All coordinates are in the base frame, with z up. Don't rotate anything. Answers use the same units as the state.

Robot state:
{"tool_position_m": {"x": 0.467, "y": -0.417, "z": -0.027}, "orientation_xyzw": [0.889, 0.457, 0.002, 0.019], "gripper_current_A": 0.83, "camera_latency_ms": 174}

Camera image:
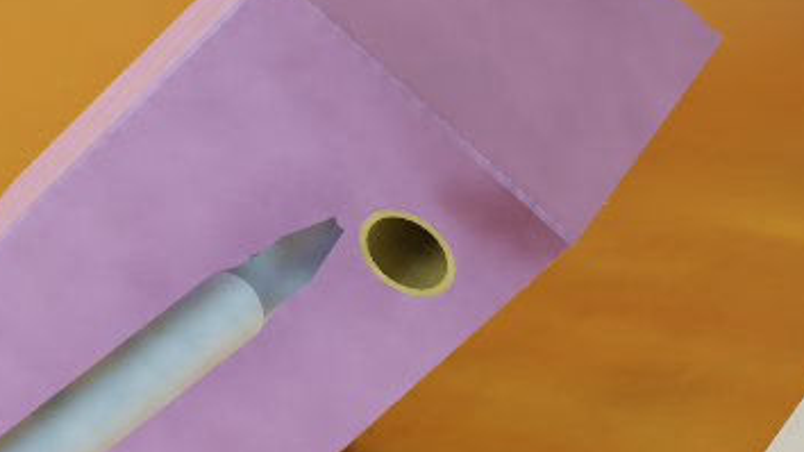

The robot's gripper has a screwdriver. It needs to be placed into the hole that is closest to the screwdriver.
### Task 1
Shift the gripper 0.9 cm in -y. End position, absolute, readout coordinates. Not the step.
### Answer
{"x": 0.467, "y": -0.426, "z": -0.027}
